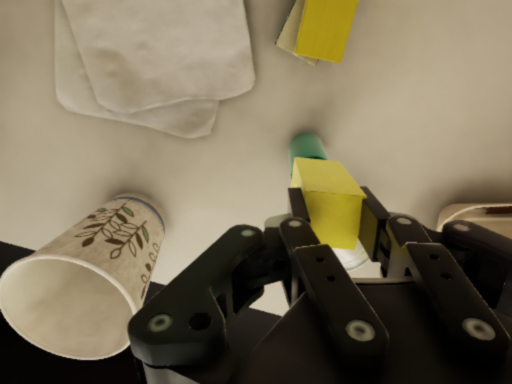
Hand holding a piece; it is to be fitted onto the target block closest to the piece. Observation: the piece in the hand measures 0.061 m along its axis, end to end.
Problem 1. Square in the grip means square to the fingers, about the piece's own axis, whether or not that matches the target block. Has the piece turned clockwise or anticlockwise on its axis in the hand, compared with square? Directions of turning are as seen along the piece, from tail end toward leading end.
Clockwise
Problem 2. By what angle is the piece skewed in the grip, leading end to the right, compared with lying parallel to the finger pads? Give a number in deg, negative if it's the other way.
1
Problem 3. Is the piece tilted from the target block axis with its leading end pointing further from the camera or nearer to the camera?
Further
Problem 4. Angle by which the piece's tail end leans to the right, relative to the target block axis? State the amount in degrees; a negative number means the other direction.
3
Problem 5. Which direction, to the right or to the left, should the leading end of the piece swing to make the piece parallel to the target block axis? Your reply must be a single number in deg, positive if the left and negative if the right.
-3
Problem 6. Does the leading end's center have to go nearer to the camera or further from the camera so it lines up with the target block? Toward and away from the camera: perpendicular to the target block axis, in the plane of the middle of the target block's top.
Nearer
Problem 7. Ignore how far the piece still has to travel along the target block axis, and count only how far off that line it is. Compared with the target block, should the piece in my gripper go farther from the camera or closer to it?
It should go closer to the camera.
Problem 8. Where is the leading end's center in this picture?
[313, 180]
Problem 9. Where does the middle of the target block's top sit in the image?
[312, 176]
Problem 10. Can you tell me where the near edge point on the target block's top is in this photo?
[307, 157]
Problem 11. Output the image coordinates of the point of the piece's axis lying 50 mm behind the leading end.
[327, 212]
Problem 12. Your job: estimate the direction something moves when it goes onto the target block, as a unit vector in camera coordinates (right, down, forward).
[0.05, -0.43, 0.90]
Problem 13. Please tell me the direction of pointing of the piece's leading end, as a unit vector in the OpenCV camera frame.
[0.03, -0.36, 0.93]
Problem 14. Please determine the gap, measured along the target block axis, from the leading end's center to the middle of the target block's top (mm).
2.6 mm
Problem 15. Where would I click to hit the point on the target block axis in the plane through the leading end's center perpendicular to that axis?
[313, 178]
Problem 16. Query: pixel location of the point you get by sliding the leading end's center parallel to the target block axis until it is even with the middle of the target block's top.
[313, 178]
